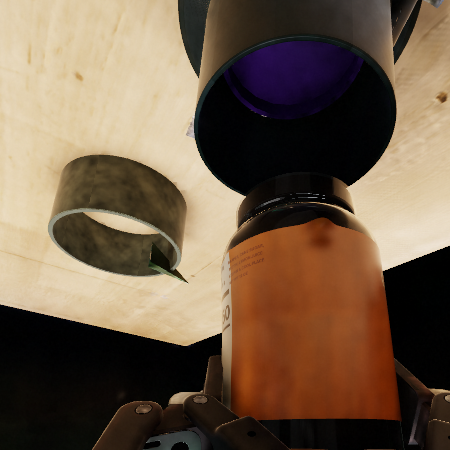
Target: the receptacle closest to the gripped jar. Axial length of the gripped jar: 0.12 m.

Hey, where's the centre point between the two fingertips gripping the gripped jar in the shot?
(296, 367)
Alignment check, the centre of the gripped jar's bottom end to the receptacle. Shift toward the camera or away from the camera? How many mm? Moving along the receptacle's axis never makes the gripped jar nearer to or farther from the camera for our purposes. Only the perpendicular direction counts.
31 mm toward
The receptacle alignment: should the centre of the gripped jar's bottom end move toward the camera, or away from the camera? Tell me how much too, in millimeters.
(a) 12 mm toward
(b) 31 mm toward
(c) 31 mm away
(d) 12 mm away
b
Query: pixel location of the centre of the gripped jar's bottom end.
(293, 213)
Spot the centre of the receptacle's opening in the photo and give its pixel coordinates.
(290, 141)
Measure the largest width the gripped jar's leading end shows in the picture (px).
119
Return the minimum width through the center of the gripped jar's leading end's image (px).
71
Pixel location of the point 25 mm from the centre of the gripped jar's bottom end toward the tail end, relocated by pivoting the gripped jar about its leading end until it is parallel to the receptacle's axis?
(292, 260)
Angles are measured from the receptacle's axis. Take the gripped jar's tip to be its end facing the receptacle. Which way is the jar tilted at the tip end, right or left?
Left
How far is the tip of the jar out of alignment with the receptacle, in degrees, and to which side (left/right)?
4 degrees, left
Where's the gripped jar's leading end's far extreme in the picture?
(292, 244)
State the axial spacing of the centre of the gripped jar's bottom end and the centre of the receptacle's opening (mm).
12
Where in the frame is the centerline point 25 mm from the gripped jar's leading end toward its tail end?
(296, 260)
